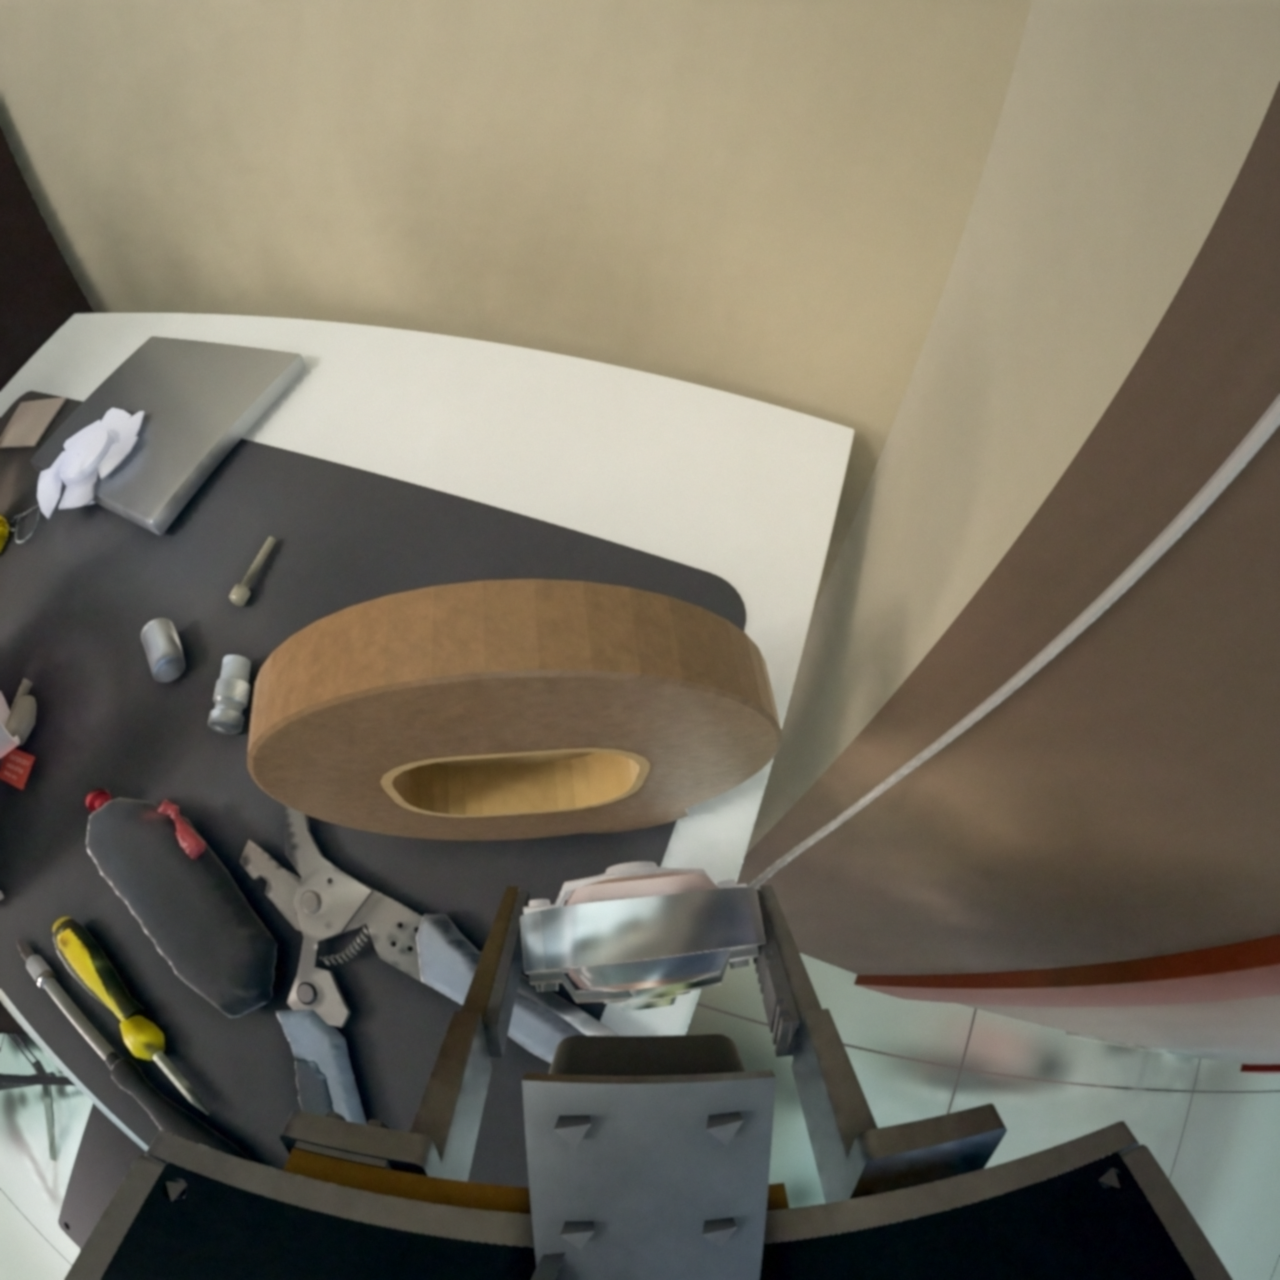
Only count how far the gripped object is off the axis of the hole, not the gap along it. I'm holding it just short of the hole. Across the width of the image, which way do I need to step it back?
To the left.

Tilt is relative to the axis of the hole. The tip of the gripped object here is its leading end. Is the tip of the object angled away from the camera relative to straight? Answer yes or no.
yes

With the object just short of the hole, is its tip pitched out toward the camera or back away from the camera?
Back away from the camera

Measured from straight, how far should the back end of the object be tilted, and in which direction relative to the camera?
2°, away from the camera

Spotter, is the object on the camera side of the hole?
No

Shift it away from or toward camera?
Toward

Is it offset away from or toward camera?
Away
